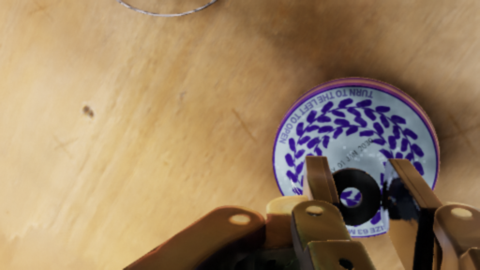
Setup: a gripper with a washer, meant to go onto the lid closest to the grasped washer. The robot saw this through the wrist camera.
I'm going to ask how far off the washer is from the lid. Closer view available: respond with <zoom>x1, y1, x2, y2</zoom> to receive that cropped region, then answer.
<zoom>240, 60, 450, 270</zoom>
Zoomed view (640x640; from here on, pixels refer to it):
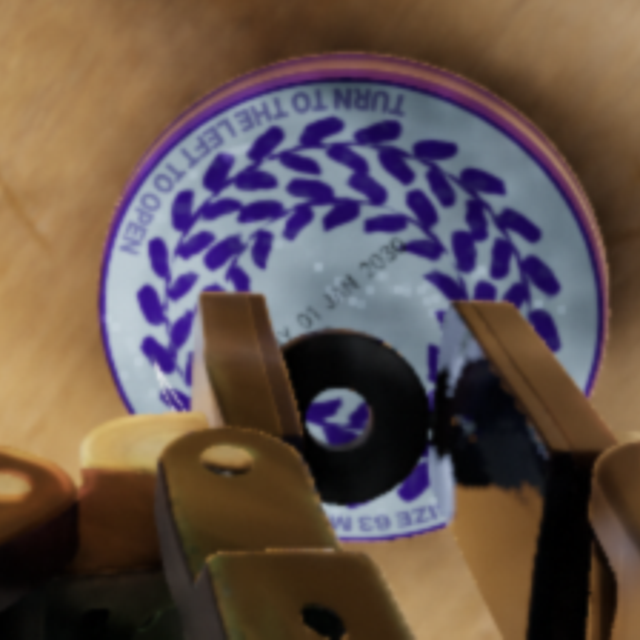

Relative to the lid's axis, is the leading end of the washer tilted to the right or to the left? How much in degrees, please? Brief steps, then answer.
Leading end at (335, 414)
10 mm back along its center line: (352, 441)
If it were straight, that would be at (332, 451)
The difference has a component of 19.0 px to the right
At about 9.9 px/mm, that's 19.0 / 9.9 = 1.9 mm
Its back end leans asin(1.9 / 10) = 11° that way, so its leading end points to the left
Answer: 11° left

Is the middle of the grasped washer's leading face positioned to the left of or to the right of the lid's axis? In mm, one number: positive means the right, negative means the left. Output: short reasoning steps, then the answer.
Leading end at (335, 414), lid at (340, 313)
Gap along the axis ≈ 34.5 mm
Pushed straight on, it lands at (346, 311)
Its miss has a component of 6.2 px to the right
Scale that way ≈ 7.84 px/mm
Offset = 6.2 / 7.84 = 0.8 mm
Answer: 0.8

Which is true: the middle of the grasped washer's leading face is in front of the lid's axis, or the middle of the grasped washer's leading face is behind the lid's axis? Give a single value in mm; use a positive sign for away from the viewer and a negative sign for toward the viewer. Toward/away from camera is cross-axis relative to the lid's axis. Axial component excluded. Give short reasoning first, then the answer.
Leading end at (335, 414), lid at (340, 313)
Gap along the axis ≈ 34.5 mm
Pushed straight on, it lands at (346, 311)
Its miss has a component of 2.9 px toward the viewer
Scale that way ≈ 7.22 px/mm
Offset = 2.9 / 7.22 = 0.4 mm
Answer: -0.4

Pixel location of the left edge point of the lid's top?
(148, 290)

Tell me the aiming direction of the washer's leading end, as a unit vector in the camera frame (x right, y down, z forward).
[0.05, -0.17, 0.98]

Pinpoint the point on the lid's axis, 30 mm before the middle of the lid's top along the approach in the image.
(330, 400)

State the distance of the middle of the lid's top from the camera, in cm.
20.7 cm
